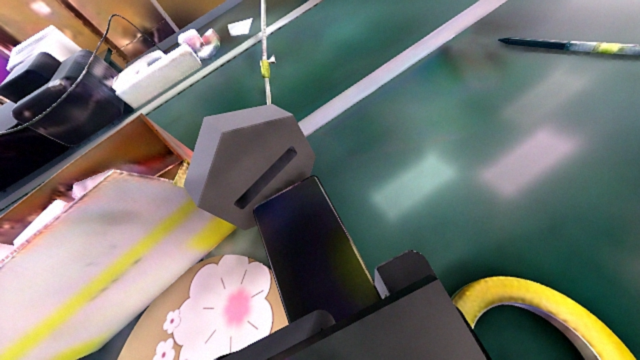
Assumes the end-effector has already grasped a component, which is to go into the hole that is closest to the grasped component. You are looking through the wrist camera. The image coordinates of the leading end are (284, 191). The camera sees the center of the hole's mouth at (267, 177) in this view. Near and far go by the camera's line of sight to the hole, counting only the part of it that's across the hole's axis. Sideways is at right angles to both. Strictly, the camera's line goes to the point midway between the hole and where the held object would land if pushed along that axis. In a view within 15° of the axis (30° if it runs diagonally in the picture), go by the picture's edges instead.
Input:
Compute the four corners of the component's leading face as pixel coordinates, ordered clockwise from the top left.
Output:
(252, 206), (313, 173), (315, 177), (257, 209)

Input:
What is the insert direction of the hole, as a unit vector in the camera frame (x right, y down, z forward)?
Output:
[-0.68, -0.48, 0.55]

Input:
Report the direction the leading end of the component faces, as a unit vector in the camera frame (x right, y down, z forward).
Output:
[-0.42, -0.78, 0.47]

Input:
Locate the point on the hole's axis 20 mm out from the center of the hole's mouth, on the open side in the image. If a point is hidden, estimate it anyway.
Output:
(279, 188)

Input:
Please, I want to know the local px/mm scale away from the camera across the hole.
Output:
0.8

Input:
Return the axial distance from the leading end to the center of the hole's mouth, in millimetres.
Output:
11.7

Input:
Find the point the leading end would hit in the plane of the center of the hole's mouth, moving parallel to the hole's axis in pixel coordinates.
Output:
(278, 185)

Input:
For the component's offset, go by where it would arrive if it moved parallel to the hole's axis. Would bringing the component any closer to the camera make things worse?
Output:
No

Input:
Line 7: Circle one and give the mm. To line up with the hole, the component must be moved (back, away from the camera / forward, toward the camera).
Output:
Forward, toward the camera, 18.9 mm

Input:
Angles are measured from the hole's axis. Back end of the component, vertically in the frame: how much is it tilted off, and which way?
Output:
21.9°, down

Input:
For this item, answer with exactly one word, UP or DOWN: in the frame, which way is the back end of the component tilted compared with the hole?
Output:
DOWN
